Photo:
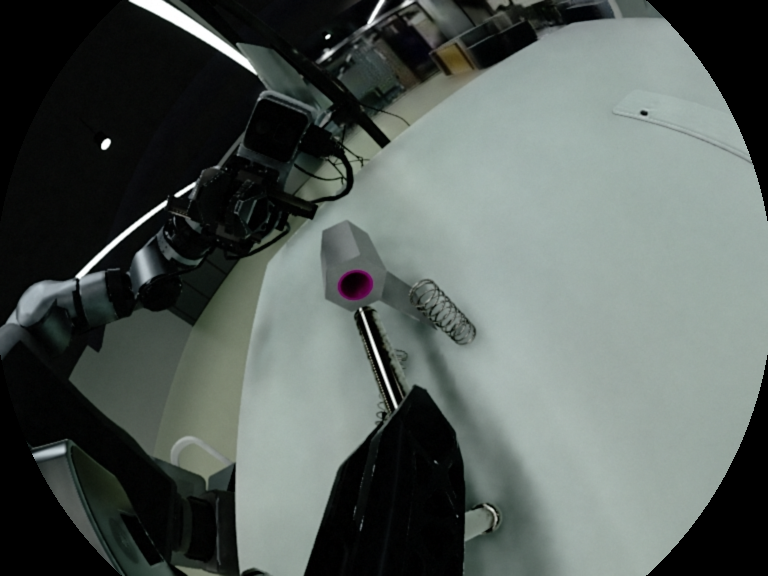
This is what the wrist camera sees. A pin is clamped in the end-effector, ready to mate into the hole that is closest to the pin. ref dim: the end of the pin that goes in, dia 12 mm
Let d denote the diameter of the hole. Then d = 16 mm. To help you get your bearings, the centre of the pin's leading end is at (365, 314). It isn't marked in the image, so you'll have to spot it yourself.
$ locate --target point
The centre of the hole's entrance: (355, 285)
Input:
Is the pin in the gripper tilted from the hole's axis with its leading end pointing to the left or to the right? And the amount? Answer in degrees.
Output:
left, 2.7 deg

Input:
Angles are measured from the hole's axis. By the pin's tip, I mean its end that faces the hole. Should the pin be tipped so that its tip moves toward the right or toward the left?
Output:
Its tip should move toward the right.

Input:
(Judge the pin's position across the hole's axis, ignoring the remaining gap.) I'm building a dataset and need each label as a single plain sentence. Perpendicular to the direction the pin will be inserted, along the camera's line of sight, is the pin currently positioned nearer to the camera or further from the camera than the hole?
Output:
It is positioned further from the camera.

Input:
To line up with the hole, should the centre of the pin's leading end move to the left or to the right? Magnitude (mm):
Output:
left, 1 mm

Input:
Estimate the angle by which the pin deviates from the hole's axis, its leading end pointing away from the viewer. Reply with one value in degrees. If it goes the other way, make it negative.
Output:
-7.7

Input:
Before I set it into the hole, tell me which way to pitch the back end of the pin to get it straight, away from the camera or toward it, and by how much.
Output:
Toward the camera by 7.7°
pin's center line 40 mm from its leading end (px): (391, 382)
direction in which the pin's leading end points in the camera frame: [-0.31, -0.63, 0.71]
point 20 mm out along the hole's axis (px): (362, 308)
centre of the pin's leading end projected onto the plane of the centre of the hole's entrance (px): (360, 297)
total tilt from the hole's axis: 8.1 deg
